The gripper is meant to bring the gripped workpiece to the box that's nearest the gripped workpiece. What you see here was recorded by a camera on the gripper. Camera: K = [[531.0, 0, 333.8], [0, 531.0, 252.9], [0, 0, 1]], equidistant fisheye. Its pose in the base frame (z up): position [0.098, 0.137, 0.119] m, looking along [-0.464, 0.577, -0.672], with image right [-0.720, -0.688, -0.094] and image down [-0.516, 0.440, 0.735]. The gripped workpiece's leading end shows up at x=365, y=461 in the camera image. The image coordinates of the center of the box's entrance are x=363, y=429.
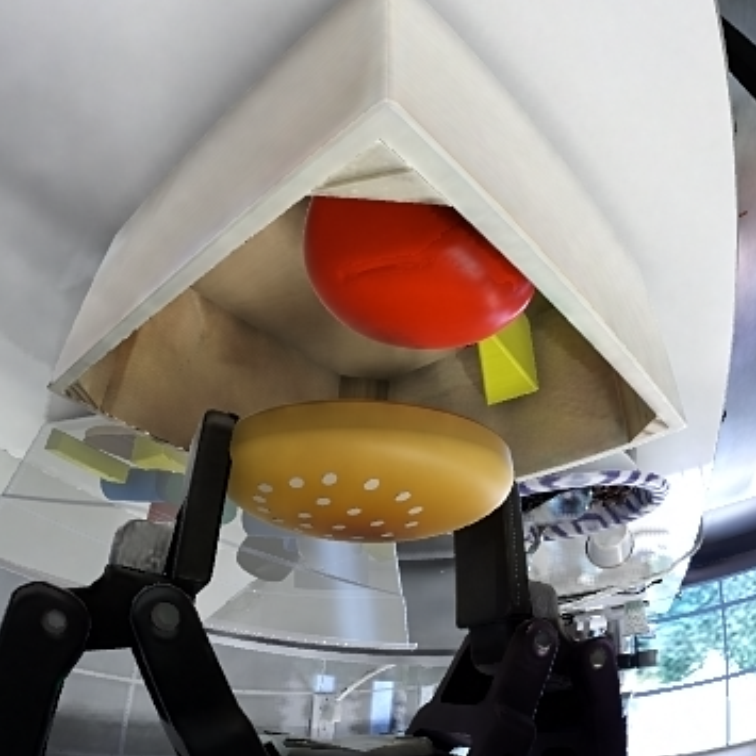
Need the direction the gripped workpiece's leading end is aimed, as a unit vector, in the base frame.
[-0.01, 0.02, -1.00]
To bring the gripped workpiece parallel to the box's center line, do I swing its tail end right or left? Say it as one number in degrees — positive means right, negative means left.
-1
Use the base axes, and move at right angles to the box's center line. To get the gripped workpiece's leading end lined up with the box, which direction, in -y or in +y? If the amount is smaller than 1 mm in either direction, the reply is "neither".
+y
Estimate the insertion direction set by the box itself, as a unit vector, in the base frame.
[0.00, 0.00, -1.00]
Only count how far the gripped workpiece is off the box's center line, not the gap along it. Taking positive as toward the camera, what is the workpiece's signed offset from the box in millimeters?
+5.1 mm
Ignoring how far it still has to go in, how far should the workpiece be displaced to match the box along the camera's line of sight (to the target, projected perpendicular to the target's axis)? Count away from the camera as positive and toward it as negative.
+5.1 mm
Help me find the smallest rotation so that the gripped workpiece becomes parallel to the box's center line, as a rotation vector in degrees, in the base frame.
[-1, 0, 0]
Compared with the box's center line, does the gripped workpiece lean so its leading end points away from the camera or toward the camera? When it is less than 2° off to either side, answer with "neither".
neither
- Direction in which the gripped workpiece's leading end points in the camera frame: [0.08, -0.72, 0.69]
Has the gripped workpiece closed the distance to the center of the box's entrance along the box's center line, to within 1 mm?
No
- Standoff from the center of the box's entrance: 10.5 mm
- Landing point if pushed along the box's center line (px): x=367, y=421
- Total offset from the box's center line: 5.2 mm
